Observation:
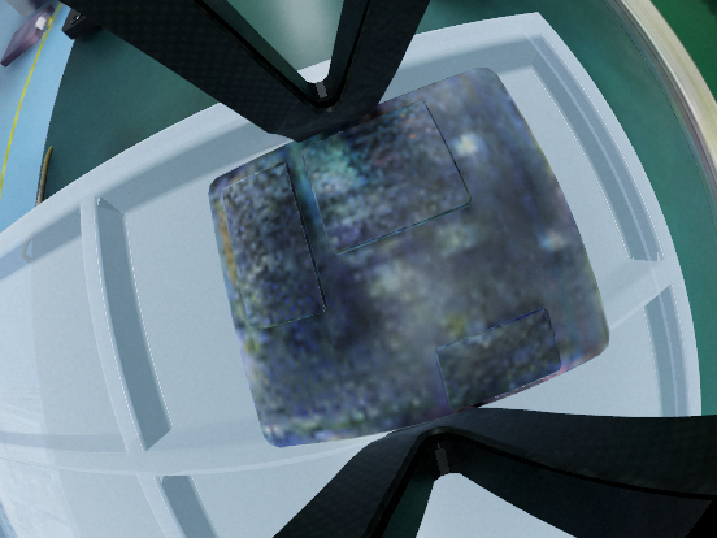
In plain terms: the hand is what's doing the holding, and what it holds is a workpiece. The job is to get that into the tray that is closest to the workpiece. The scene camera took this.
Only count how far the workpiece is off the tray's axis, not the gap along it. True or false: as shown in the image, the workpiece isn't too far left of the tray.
True
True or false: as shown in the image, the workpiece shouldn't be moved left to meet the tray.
False
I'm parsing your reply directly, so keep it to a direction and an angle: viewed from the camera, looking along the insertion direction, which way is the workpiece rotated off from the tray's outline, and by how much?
clockwise 2°
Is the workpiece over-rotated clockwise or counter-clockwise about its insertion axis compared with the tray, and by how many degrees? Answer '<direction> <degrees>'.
clockwise 2
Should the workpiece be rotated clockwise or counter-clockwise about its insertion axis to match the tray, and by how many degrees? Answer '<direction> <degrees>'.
counter-clockwise 2
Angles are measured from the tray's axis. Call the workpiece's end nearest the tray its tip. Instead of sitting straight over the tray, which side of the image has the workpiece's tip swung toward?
Right
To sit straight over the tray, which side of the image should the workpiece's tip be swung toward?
Left
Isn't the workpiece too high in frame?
No
